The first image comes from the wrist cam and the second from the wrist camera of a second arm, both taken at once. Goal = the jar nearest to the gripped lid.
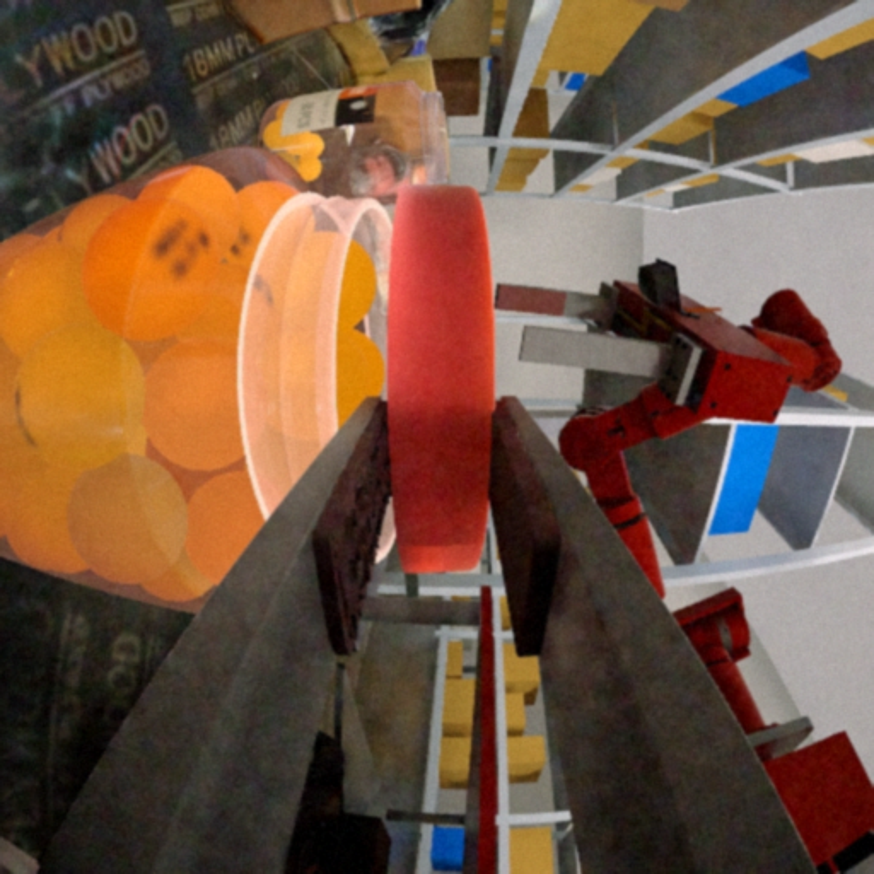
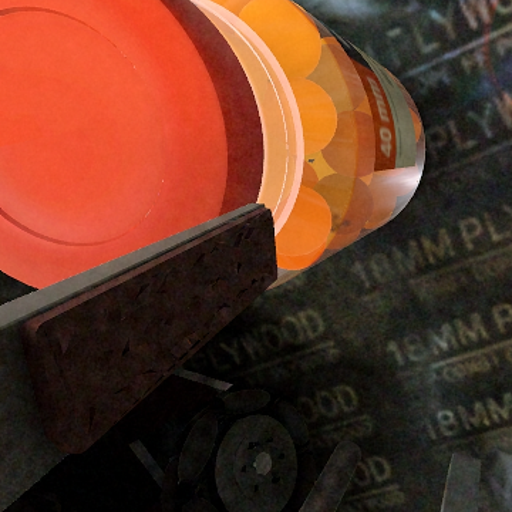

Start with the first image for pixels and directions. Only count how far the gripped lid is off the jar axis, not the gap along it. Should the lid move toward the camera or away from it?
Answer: away
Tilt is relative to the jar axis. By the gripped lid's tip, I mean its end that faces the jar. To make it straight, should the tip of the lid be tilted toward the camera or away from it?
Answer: The tip should be tilted 4° away from the camera.
